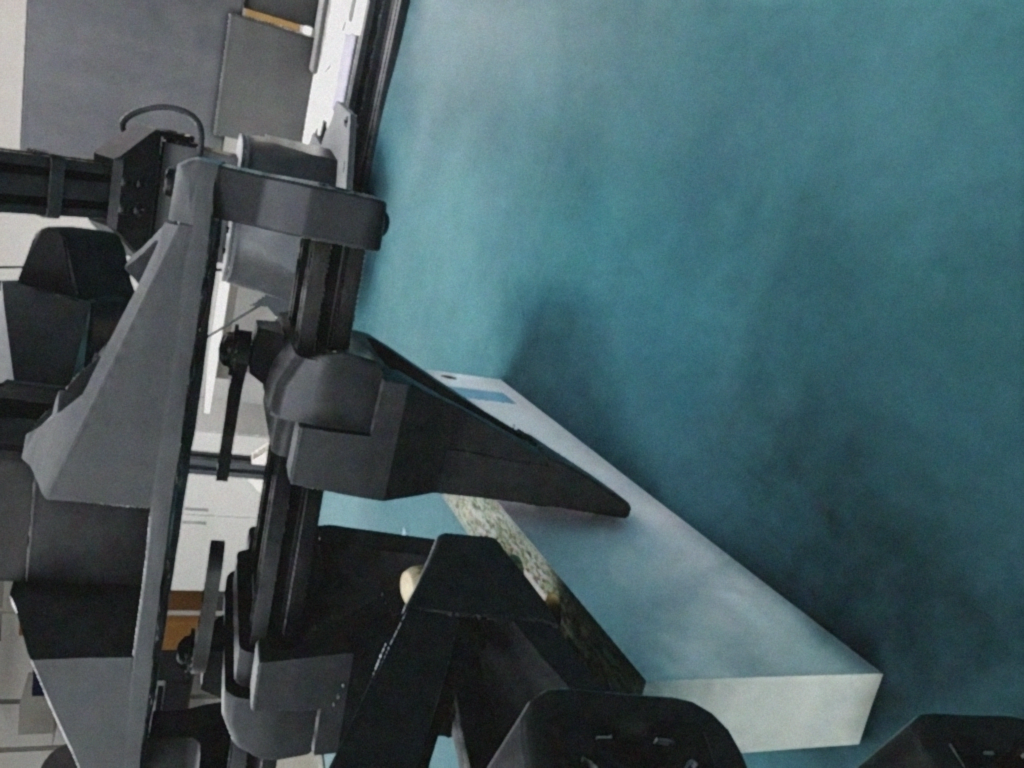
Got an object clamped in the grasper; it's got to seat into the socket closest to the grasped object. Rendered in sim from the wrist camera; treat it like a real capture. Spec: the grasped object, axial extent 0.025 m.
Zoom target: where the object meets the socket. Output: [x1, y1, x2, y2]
[370, 440, 610, 680]
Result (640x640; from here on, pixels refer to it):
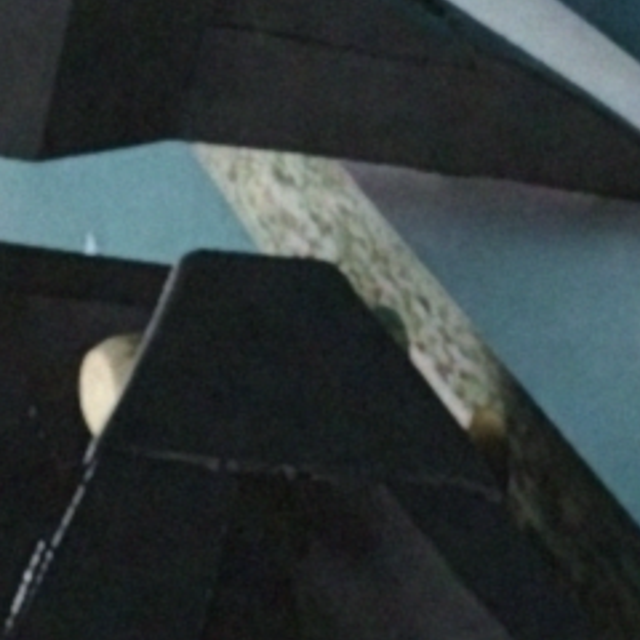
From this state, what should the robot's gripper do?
Tilt the object's back end 9 deg up in the image and 6 deg farther from the camera, pivoting on its leading end. Move the object 8 mm down in the image. Then slide it straight in.
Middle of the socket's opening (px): (486, 458)
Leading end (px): (393, 346)
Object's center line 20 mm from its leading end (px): (156, 384)
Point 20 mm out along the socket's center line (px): (245, 455)
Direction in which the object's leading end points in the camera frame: [0.86, -0.02, 0.51]
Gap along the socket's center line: 8 mm
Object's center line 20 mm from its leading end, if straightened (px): (145, 337)
